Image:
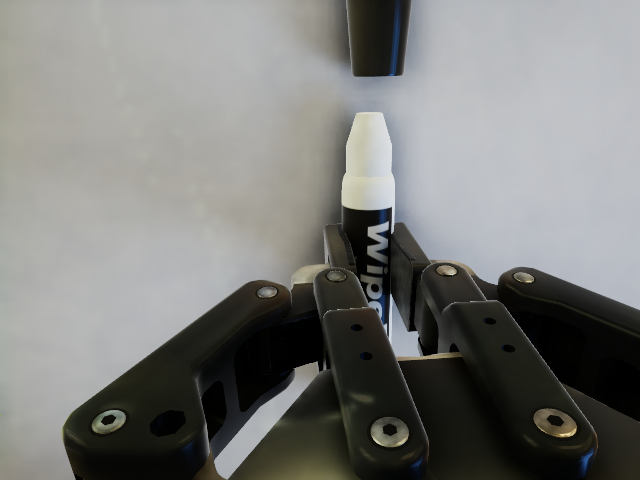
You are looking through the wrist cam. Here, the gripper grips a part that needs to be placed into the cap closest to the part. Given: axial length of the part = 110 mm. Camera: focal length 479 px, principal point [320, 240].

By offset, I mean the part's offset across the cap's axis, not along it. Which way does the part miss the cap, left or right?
left
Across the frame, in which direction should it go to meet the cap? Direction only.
right
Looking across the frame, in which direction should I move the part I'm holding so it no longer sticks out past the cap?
To the right.
